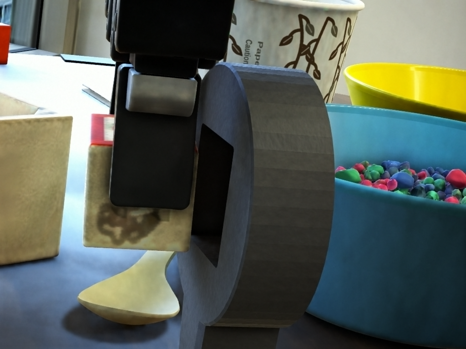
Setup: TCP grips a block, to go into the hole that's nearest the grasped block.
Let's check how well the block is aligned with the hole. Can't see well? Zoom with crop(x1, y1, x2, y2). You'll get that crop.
crop(20, 70, 290, 340)
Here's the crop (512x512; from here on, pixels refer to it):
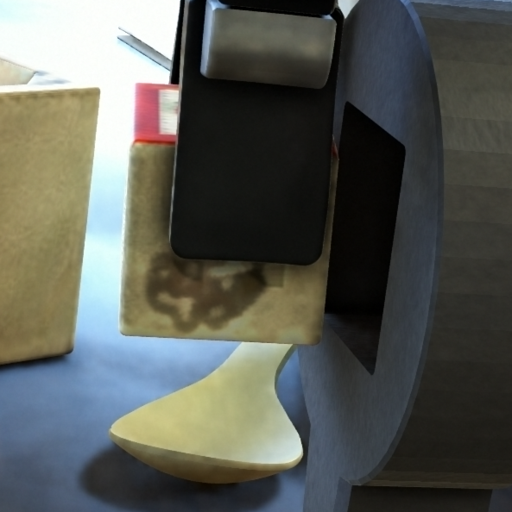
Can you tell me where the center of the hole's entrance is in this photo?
[359, 233]
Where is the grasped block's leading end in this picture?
[323, 217]
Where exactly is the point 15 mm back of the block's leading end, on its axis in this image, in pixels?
[223, 211]
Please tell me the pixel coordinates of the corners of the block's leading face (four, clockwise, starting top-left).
[325, 89], [340, 155], [321, 350], [308, 272]
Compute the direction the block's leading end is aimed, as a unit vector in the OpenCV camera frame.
[0.99, 0.06, 0.13]
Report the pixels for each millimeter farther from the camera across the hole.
1.9
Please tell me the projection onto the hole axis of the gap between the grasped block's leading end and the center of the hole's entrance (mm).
4.4
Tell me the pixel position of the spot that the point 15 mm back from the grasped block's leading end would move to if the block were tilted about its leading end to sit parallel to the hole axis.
[225, 210]
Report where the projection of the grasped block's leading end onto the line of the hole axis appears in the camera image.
[330, 232]
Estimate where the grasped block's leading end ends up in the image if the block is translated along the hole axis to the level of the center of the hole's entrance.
[351, 218]
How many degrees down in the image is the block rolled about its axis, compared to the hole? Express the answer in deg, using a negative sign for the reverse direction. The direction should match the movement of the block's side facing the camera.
7
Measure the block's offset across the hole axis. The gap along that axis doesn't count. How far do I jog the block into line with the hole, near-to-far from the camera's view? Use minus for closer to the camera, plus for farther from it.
-4.7 mm
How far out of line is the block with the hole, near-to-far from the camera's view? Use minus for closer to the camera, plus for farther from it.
+4.7 mm
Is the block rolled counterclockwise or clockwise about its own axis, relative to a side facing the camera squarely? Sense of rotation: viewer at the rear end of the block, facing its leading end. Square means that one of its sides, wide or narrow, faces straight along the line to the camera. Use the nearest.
clockwise
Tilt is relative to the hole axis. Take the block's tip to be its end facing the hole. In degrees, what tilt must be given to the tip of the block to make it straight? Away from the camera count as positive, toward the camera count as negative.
+10°
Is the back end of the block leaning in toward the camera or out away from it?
away
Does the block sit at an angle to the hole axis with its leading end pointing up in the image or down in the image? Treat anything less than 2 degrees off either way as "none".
none
